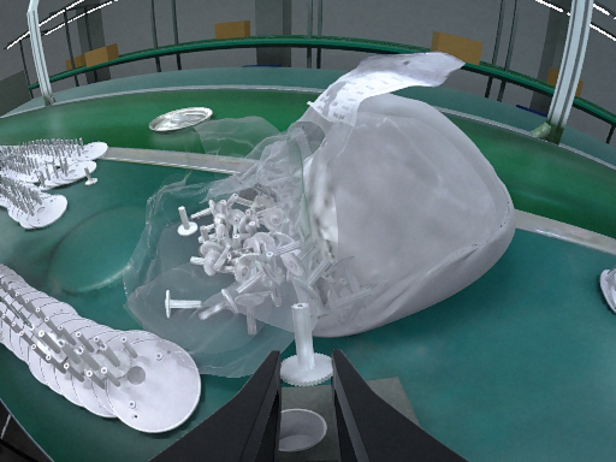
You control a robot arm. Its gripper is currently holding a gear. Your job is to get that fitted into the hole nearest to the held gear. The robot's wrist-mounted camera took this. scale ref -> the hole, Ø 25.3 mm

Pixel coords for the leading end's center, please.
(307, 372)

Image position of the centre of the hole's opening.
(293, 428)

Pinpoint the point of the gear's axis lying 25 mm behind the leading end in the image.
(300, 312)

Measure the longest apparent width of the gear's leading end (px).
57 px

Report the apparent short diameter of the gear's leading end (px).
30 px

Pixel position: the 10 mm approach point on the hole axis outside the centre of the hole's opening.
(290, 411)

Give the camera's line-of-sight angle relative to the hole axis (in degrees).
47°

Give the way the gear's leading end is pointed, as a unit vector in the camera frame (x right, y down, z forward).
[0.08, 0.99, 0.11]

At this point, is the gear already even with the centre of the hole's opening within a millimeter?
no

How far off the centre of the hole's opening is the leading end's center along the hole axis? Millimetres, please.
28.2 mm

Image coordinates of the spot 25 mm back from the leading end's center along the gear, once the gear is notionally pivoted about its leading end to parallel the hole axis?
(300, 311)
